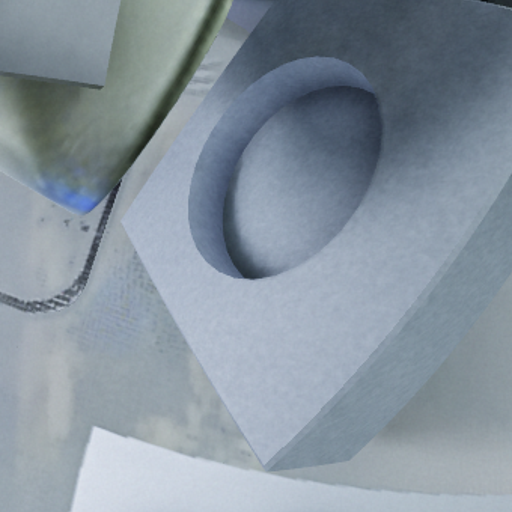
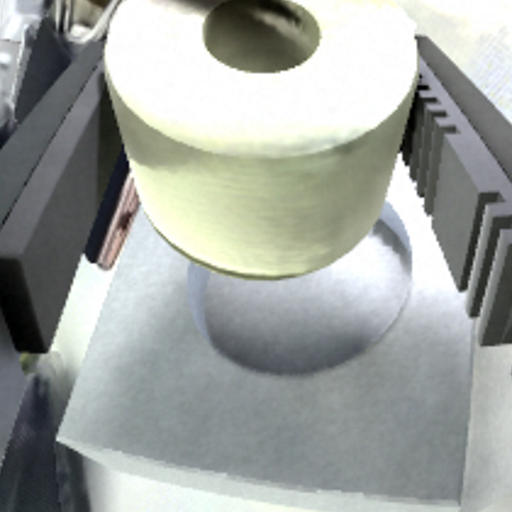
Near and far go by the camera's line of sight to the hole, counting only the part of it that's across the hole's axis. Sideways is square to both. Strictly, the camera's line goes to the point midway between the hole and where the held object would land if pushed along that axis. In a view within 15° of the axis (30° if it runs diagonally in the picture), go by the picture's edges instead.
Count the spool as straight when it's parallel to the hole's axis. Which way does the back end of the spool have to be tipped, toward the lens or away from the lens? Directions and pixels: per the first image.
Toward the lens

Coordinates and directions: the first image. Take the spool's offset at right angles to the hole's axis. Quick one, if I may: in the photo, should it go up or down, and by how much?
Up, 2.9 mm

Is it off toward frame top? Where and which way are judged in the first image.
No

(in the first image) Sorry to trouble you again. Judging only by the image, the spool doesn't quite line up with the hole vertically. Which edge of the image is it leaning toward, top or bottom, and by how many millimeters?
Bottom, 2.9 mm
